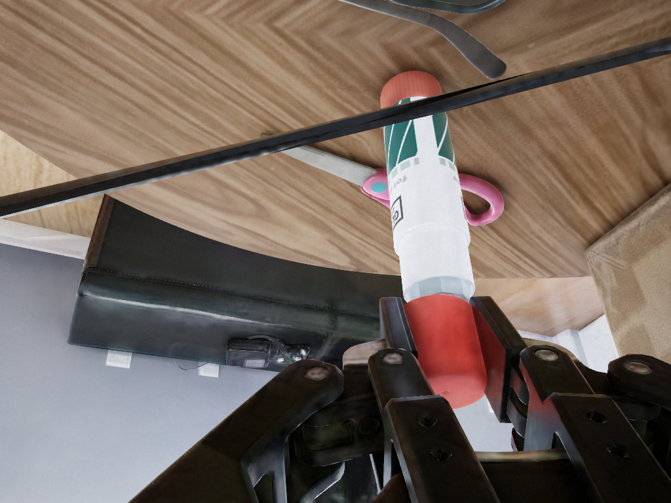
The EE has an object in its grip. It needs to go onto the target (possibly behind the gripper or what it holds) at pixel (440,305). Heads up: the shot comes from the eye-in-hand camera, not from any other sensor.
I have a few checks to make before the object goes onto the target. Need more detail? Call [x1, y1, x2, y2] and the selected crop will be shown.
[330, 230, 500, 400]
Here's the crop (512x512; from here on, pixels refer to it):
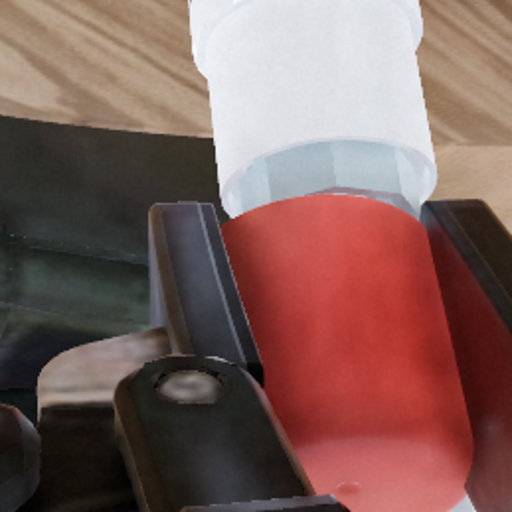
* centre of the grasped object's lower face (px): (310,266)
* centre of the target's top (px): (333,227)
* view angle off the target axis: 63.8°
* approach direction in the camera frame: [-0.02, -0.84, 0.54]
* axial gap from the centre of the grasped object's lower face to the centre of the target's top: 3 mm
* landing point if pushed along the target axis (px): (307,241)
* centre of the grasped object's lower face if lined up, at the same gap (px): (336,252)
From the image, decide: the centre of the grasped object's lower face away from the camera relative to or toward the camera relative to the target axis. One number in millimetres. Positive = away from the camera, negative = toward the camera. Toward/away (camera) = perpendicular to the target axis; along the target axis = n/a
3
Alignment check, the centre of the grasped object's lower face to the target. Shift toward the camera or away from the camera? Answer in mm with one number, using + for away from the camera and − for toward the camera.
-3
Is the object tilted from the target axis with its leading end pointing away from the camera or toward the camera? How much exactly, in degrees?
away, 9.1°
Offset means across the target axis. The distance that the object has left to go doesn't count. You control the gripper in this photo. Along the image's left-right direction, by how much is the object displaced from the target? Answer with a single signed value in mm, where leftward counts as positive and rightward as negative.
+3 mm
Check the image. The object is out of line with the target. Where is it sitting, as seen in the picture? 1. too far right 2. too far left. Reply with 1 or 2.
2
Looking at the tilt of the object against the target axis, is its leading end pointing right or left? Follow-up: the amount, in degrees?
left, 1.9°
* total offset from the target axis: 4 mm
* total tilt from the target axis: 9.3°
